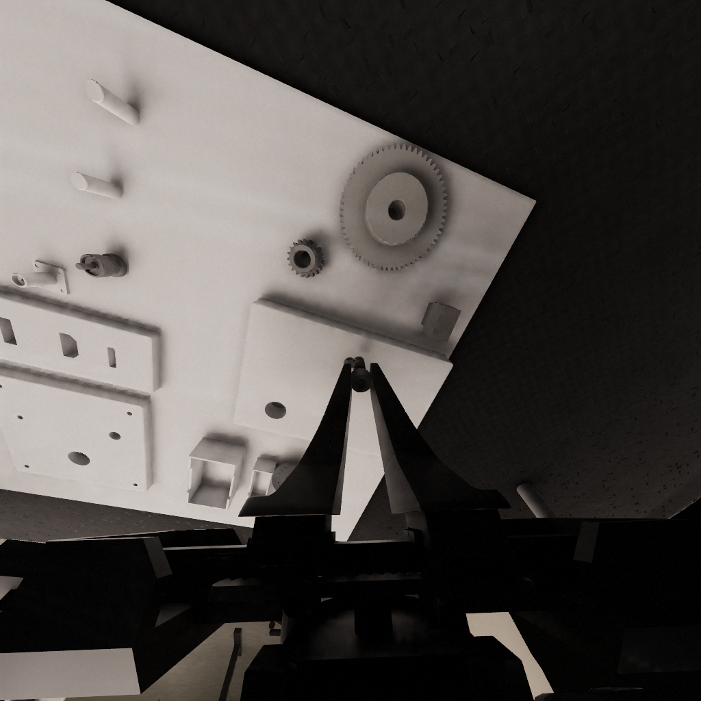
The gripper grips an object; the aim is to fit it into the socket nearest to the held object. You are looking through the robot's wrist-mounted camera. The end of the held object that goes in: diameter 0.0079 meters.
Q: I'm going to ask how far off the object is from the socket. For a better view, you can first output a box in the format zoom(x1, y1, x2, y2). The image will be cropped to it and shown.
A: zoom(300, 310, 400, 410)
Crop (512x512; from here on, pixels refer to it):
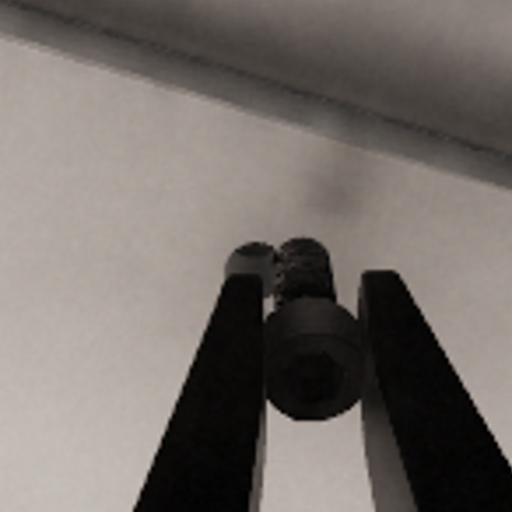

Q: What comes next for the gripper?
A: Shift the object 6.3 mm left and 4.7 mm to the far side. Then guide it straight in.

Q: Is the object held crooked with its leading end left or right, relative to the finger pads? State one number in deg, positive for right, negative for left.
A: 0

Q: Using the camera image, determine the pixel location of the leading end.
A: (300, 260)

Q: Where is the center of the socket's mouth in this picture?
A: (256, 271)

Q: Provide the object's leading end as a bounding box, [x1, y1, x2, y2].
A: [271, 234, 329, 286]

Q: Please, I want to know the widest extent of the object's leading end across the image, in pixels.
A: 58

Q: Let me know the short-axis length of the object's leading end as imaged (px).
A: 51

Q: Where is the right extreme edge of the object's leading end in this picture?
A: (330, 258)

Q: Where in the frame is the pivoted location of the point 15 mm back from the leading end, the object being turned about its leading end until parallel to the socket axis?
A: (308, 314)

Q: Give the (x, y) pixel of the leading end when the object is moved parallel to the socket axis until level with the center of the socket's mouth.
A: (297, 238)
